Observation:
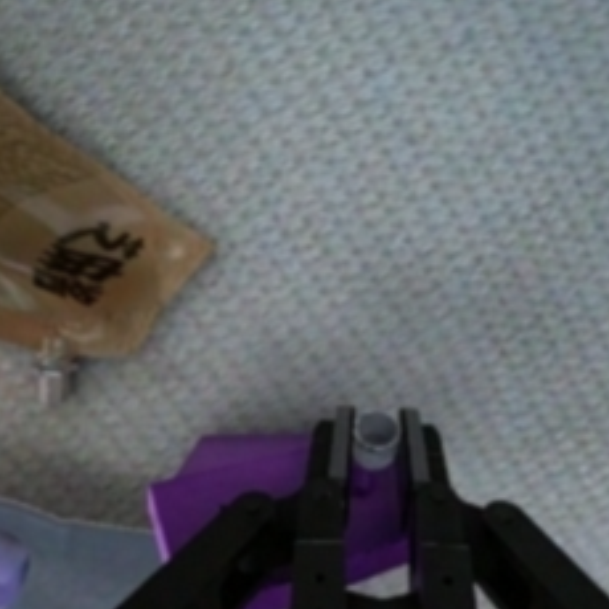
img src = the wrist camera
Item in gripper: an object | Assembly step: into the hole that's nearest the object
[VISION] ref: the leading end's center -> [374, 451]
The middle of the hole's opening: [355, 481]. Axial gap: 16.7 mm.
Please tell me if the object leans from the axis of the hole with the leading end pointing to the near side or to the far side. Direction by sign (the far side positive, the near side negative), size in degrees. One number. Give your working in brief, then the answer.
If it were straight, the object would be seen about 53° from end-on
It's seen about 30° from end-on
Its rear end leans 53 - 30 = 23° to the near side, so its leading end points to the far side
Answer: 23

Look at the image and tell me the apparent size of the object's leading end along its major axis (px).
43 px

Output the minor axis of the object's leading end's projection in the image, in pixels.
38 px

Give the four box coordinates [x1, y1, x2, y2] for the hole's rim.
[333, 466, 377, 497]

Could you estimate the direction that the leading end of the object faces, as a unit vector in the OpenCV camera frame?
[-0.09, 0.66, 0.75]

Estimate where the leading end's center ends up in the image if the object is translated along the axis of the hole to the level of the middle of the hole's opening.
[368, 487]

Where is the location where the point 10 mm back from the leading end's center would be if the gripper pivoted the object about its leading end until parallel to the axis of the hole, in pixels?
[377, 429]

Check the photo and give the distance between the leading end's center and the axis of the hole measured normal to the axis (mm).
5.5 mm
